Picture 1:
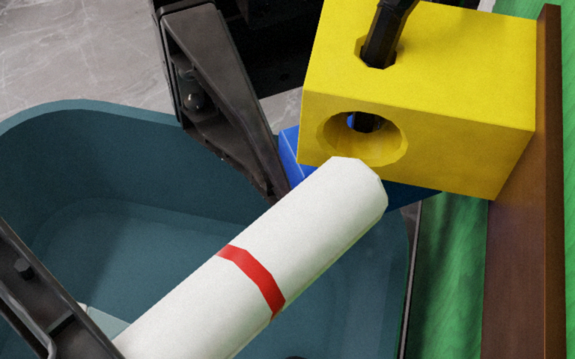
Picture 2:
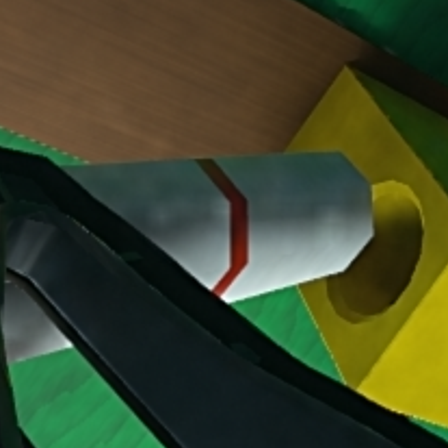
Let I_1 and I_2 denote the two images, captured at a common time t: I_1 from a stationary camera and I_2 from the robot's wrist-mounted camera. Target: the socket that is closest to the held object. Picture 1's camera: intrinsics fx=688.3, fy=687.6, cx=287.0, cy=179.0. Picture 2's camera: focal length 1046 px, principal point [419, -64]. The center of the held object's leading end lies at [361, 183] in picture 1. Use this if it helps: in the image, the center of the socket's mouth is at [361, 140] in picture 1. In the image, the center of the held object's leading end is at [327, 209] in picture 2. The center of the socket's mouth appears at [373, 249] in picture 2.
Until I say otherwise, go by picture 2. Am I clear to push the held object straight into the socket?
Not yet. Tilt the held object's rear end 15° up in the image and 29° farther from the camera, pivoting on its leading end. Move the held object 3.0 mm down in the image and 0.9 mm closer to the camera. Then push it straight in.
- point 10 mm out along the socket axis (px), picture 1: [355, 173]
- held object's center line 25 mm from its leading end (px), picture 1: [291, 245]
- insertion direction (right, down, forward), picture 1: [0.20, -0.82, 0.53]
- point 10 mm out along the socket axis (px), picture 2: [327, 230]
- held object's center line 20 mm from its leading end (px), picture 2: [259, 220]
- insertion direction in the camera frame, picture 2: [0.70, 0.46, 0.55]
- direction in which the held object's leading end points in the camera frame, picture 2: [0.40, 0.16, 0.90]
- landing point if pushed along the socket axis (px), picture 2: [377, 230]
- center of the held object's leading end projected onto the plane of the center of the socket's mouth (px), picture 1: [368, 147]
